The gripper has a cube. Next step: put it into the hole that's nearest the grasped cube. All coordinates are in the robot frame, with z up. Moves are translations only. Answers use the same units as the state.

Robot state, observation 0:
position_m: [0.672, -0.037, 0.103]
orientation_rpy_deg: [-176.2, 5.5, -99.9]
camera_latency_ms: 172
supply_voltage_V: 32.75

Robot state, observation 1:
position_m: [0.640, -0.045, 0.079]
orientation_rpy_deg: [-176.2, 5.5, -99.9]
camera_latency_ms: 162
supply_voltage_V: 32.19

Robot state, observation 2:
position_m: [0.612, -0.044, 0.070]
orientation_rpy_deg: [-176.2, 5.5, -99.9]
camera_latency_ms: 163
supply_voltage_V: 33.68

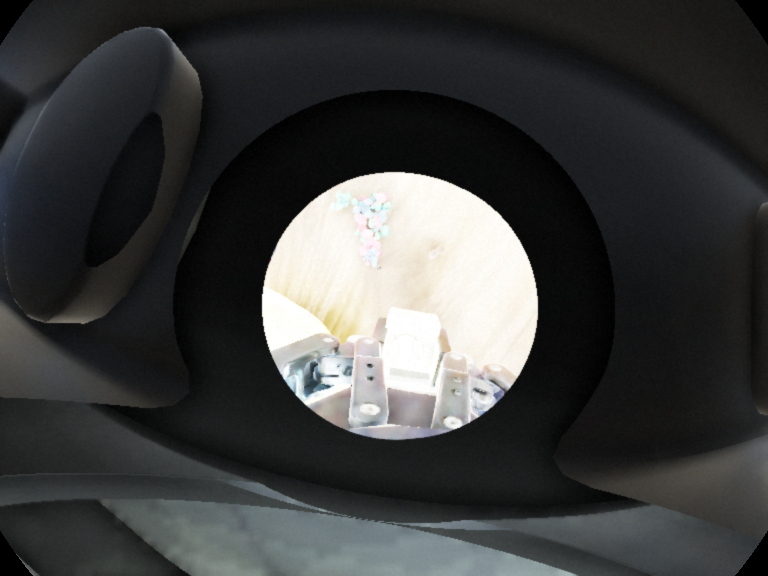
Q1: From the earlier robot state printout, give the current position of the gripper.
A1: [0.612, -0.044, 0.070]
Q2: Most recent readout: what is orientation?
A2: [-176.2, 5.5, -99.9]
